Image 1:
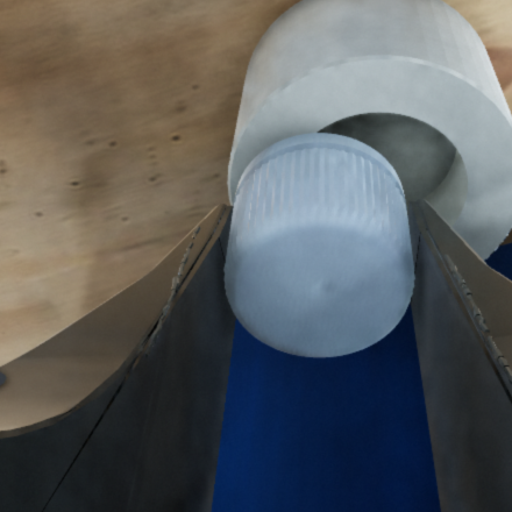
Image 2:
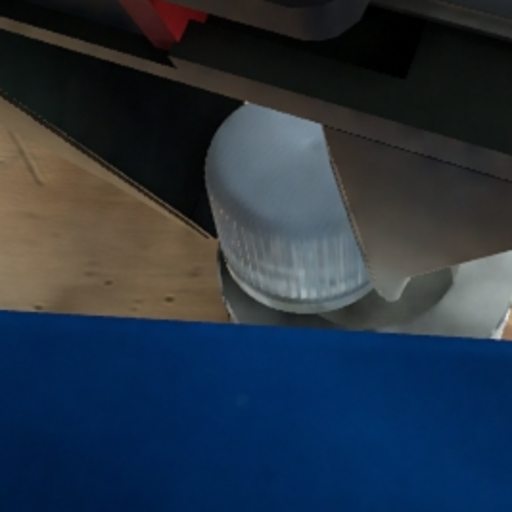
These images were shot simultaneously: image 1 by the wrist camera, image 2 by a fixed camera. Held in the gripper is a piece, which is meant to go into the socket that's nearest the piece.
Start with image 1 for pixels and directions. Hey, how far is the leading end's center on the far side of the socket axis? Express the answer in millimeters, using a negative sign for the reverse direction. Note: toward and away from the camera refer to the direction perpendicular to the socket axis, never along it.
2.5
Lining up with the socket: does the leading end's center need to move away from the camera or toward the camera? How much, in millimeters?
2.5 mm toward
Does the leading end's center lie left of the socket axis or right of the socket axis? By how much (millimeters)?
10.8 mm left
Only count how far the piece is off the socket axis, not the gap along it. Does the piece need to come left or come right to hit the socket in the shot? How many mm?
Right, 10.8 mm
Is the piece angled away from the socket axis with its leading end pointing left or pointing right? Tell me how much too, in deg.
0 degrees
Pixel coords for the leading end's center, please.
(319, 205)
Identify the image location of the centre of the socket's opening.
(376, 190)
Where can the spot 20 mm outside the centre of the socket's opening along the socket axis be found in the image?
(383, 263)
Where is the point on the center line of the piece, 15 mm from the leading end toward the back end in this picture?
(319, 257)
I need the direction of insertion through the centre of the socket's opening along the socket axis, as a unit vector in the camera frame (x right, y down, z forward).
[0.01, -0.47, 0.88]
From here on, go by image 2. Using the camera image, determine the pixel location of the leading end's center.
(310, 236)
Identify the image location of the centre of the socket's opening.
(370, 245)
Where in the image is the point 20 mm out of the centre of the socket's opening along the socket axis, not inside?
(370, 179)
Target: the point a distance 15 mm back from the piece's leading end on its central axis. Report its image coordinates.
(306, 186)
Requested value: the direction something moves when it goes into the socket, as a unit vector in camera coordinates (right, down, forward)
[-0.04, 0.56, 0.83]
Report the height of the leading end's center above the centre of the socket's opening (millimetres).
0.7
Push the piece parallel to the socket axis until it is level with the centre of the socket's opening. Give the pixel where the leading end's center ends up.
(310, 238)
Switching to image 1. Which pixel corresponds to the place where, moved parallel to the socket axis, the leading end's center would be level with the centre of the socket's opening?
(319, 202)
